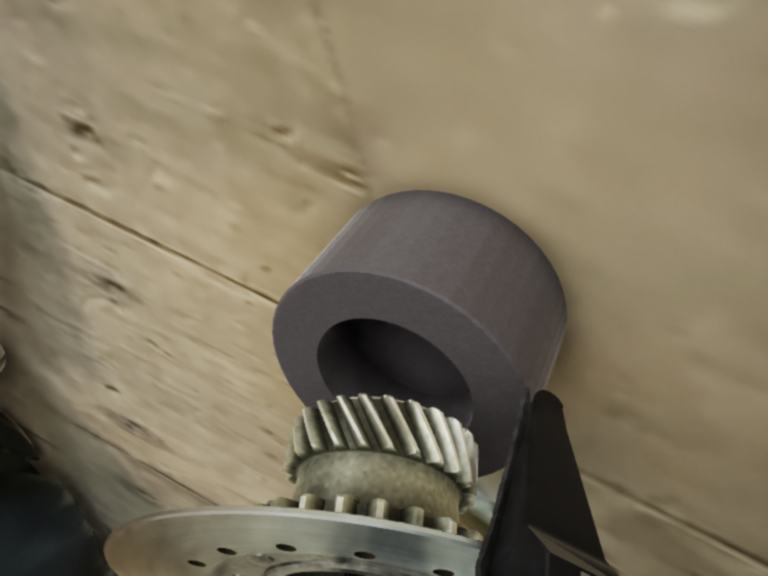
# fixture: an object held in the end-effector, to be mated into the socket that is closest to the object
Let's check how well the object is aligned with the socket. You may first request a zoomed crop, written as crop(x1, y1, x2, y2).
crop(160, 116, 620, 576)
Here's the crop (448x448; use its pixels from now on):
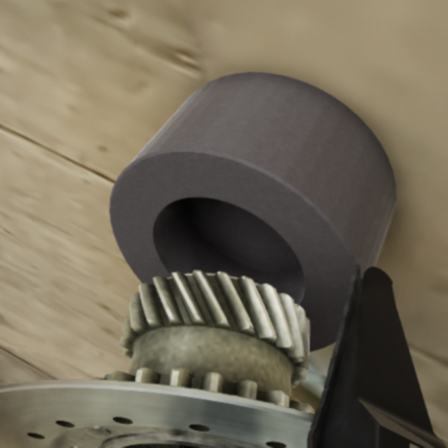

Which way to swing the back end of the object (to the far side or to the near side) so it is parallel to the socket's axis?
near side

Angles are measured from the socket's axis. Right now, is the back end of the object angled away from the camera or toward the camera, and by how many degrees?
Away from the camera, 5 degrees

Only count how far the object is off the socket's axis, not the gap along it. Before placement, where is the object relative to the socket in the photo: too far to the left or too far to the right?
It's too far to the right.

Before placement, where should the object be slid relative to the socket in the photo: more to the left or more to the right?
It should be slid more to the left.

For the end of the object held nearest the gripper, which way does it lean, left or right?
right

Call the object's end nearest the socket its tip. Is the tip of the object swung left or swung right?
It's swung left.

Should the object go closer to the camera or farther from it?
Farther

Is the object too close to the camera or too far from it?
Too close
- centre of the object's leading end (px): (219,311)
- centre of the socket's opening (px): (225,262)
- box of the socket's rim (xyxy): [153, 197, 304, 320]
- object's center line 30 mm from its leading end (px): (202,428)
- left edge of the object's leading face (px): (134,290)
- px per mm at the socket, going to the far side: 2.1
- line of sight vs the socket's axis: 53°
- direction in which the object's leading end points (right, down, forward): [0.14, -0.76, 0.63]
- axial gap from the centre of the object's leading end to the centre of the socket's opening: 19 mm
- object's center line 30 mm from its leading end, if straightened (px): (165,408)
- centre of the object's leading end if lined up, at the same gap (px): (196,310)
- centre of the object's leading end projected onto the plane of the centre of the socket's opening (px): (247,262)
